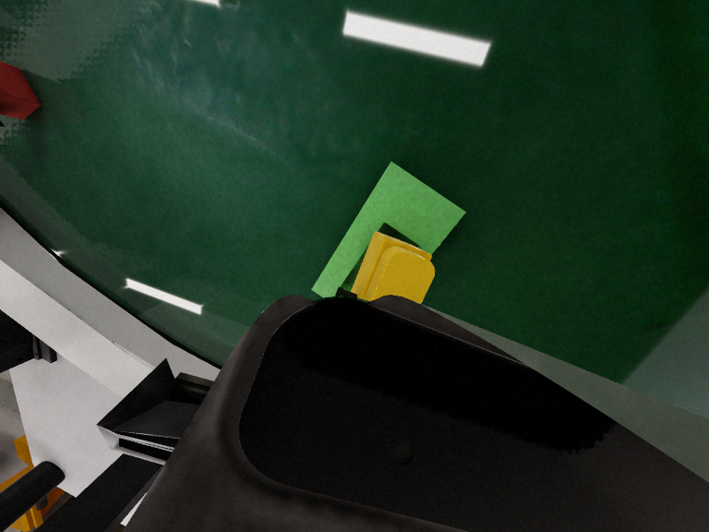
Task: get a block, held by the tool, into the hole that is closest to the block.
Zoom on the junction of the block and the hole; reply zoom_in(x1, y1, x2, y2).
zoom_in(270, 160, 460, 350)
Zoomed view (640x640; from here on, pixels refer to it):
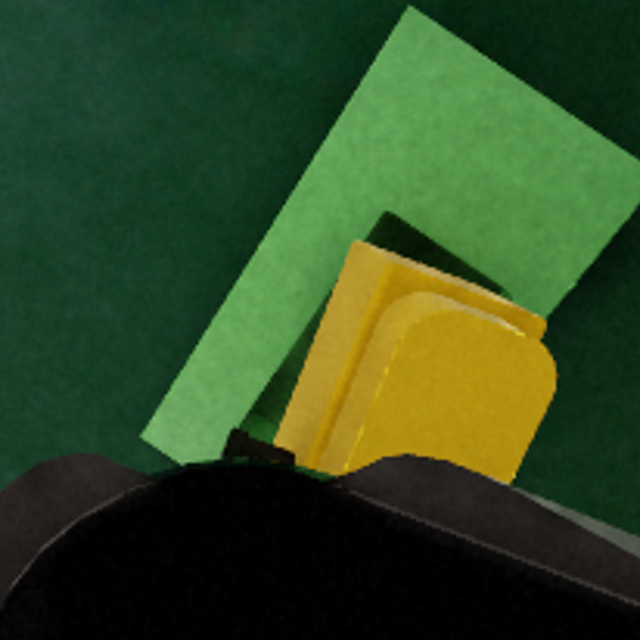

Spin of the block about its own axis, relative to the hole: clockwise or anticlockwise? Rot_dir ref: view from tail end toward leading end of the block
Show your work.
Across its leading end, its midline runs from (316, 505) to (417, 262)
Matched to the hole, that would run from (291, 495) to (443, 275)
So it's rolled about 12° anticlockwise
Final answer: Anticlockwise

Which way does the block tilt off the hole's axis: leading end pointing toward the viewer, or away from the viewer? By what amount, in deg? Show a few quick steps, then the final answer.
Leading end at (364, 389)
30 mm back along its center line: (391, 436)
If it were straight, that would be at (353, 437)
The difference has a component of 8.5 px toward the viewer
At about 4.78 px/mm, that's 8.5 / 4.78 = 1.8 mm
Its tail end leans asin(1.8 / 30) = 3° that way, so its leading end points away from the viewer
Final answer: Away, 3°

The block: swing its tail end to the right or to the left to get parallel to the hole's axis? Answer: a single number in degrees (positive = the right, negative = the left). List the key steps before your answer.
Leading end at (364, 389)
30 mm back along its center line: (391, 436)
If it were straight, that would be at (353, 437)
The difference has a component of 35.9 px to the right
At about 5.2 px/mm, that's 35.9 / 5.2 = 6.9 mm
Its tail end leans asin(6.9 / 30) = 13° that way, so its leading end points to the left
Final answer: -13

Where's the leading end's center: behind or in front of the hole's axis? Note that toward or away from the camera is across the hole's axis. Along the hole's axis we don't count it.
Behind

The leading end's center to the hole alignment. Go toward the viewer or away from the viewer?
Toward
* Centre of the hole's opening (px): (366, 368)
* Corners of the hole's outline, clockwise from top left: (385, 208), (516, 296), (349, 508), (234, 431)
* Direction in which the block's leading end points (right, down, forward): [-0.06, -0.26, 0.96]
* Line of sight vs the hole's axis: 17°
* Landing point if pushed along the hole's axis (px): (367, 378)
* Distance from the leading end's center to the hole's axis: 2.8 mm
